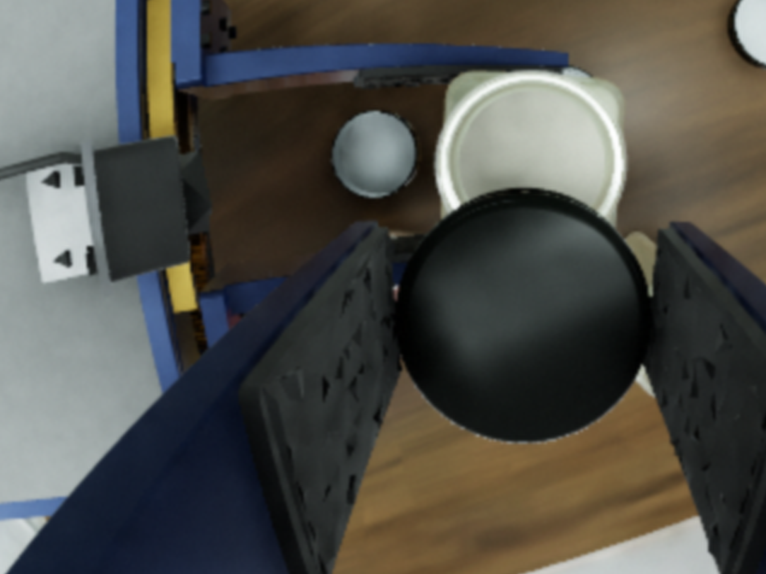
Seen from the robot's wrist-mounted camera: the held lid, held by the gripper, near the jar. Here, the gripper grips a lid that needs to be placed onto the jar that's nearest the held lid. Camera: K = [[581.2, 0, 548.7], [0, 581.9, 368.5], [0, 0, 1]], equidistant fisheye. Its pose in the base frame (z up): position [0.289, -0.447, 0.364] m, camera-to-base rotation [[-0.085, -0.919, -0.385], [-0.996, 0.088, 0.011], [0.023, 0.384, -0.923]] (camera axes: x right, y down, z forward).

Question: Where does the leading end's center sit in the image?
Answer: (523, 308)
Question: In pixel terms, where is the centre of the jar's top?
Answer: (531, 165)
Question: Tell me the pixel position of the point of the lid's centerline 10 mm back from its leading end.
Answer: (523, 321)
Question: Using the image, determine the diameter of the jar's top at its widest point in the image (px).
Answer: 188
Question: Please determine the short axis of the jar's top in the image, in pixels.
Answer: 182
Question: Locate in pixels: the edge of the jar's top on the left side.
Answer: (436, 167)
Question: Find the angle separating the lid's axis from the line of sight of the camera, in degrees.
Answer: 12
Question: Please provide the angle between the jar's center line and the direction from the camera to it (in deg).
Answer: 3
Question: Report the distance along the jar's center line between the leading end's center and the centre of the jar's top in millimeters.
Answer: Can't tell exactly when looking along the axis: roughly 10 to 22 mm. A look from the side would settle it.
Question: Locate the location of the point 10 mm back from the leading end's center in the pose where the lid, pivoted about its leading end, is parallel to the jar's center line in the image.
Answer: (522, 327)
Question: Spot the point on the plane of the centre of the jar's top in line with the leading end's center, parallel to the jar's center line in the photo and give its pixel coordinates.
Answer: (525, 285)
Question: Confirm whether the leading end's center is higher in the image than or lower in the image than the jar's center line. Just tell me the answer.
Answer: Lower
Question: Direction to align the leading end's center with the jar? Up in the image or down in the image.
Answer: Up
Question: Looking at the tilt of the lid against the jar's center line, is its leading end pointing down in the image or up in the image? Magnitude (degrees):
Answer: 5° down
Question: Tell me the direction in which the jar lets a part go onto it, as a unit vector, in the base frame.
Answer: [0.00, 0.00, -1.00]
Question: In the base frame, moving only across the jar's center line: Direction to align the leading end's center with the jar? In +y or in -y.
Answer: -y
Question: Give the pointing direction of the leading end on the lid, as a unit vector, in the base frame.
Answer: [-0.09, 0.02, -1.00]
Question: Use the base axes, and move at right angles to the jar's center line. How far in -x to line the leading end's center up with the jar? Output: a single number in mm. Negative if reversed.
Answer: -23.5
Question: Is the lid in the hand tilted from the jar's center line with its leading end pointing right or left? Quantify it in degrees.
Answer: 0°
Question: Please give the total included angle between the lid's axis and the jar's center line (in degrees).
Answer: 5
